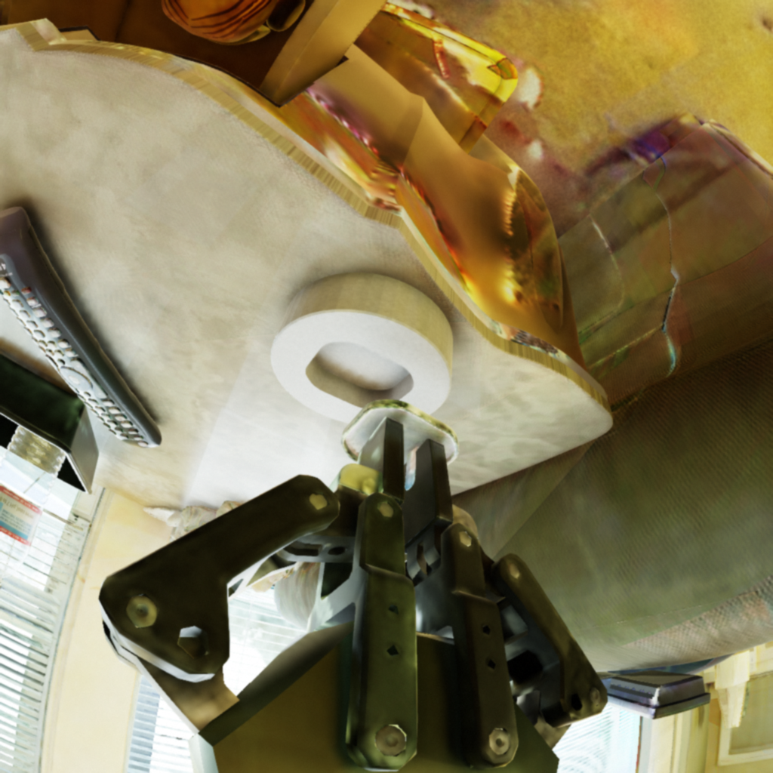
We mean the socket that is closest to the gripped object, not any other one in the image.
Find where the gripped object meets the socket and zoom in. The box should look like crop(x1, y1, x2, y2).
crop(230, 250, 600, 620)
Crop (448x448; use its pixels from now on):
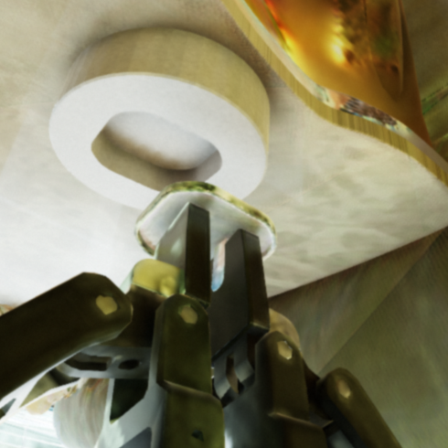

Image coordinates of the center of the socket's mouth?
(155, 156)

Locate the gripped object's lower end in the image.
(205, 232)

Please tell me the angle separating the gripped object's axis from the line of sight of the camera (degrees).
47°

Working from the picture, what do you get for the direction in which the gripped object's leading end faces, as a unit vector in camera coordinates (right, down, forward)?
[0.10, -0.63, 0.77]

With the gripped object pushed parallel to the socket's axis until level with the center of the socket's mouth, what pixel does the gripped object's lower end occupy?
(215, 159)

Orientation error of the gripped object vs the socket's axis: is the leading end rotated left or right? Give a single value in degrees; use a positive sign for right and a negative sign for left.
0

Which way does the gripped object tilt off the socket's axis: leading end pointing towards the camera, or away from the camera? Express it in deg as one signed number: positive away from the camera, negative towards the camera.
14

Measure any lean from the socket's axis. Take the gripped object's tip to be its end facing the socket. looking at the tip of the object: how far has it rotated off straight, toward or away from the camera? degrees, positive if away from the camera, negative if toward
+14°

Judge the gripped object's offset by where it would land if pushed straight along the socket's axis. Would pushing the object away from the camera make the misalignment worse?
No
